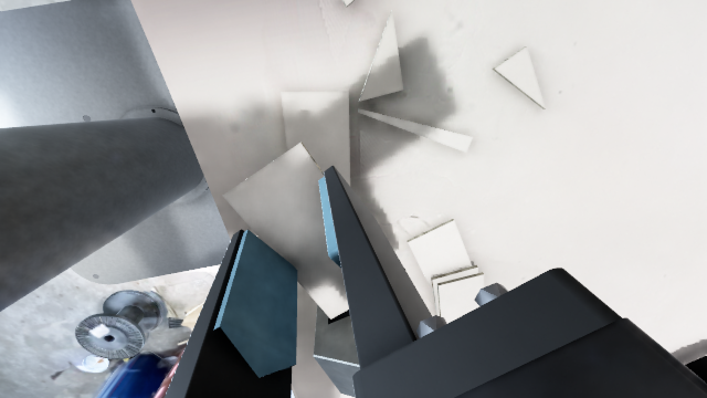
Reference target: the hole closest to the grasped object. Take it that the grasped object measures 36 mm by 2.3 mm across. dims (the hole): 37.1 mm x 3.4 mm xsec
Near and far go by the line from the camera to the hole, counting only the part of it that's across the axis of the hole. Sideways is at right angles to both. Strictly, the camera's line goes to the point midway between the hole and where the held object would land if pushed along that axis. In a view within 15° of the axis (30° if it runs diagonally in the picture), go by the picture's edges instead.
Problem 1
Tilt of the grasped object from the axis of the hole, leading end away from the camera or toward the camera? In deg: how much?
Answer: Toward, 5 deg

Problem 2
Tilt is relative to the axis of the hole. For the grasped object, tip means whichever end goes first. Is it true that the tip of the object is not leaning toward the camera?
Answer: No

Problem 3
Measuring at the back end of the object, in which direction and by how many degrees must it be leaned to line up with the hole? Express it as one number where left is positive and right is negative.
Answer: -7°

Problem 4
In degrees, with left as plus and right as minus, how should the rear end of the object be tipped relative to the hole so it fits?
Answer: -7°

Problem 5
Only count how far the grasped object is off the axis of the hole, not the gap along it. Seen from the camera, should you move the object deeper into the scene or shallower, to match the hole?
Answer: Deeper
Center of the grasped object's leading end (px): (363, 299)
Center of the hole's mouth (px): (363, 307)
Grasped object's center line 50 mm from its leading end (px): (297, 214)
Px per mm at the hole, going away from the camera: 1.5
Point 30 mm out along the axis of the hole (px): (336, 260)
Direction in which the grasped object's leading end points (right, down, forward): [0.54, 0.79, 0.30]
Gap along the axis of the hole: 7 mm
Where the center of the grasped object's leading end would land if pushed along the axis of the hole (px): (369, 309)
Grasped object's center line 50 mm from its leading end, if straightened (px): (312, 208)
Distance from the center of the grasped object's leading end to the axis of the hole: 4 mm
